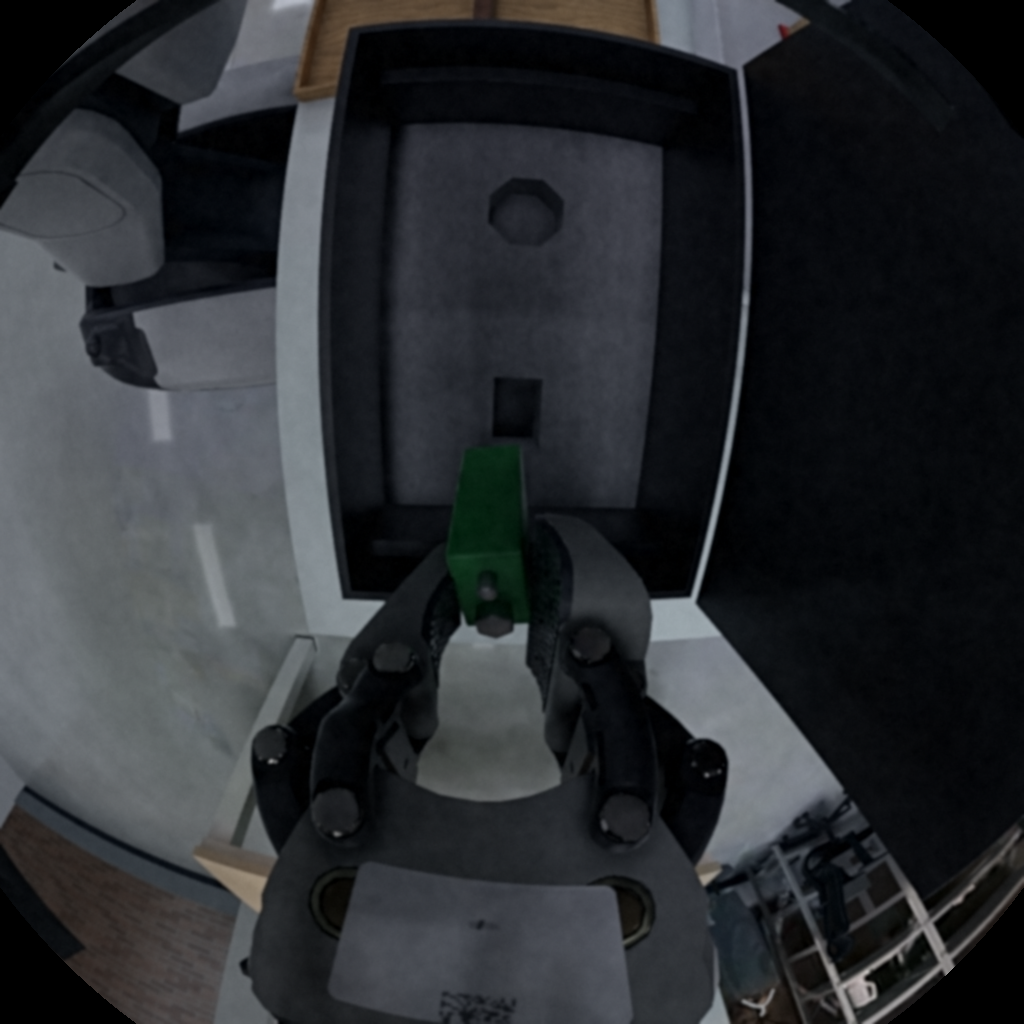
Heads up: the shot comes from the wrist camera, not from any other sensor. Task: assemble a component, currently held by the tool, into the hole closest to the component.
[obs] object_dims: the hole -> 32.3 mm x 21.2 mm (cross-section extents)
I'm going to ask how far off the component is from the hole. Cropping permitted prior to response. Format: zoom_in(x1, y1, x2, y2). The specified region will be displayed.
zoom_in(290, 360, 680, 750)
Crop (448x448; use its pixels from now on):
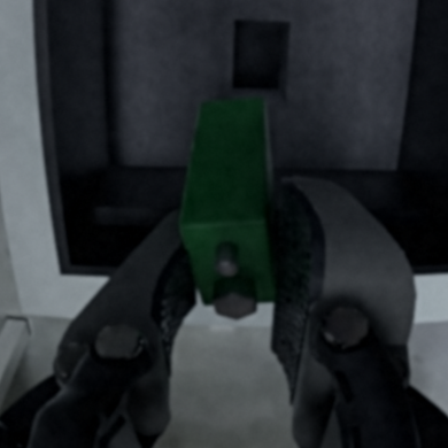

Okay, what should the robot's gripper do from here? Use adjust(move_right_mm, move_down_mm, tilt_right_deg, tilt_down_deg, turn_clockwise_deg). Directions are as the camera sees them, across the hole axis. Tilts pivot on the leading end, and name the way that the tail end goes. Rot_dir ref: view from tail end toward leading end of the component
adjust(10.3, -15.8, 4, -17, 9)

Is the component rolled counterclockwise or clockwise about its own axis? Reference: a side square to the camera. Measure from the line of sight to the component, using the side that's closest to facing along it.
Counterclockwise

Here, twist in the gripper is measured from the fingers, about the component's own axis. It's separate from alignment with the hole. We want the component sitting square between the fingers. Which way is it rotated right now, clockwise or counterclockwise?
Right now it's rotated counterclockwise, by 7°.

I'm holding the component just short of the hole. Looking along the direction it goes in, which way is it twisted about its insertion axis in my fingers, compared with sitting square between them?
Counterclockwise

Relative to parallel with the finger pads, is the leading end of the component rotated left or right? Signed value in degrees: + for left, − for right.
0

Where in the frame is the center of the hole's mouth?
(260, 62)

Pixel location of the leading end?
(237, 140)

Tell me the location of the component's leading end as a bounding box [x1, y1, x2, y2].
[198, 94, 273, 180]

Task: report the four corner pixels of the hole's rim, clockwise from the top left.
(233, 19), (290, 21), (285, 103), (231, 102)

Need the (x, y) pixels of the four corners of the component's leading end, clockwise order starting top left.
(198, 100), (265, 94), (273, 176), (214, 180)

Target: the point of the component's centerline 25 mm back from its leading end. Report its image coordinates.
(235, 195)

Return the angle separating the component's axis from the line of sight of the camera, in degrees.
36

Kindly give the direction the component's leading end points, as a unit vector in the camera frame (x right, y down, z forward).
[0.00, -0.64, 0.77]

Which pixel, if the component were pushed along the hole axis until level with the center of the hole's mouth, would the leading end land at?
(233, 102)
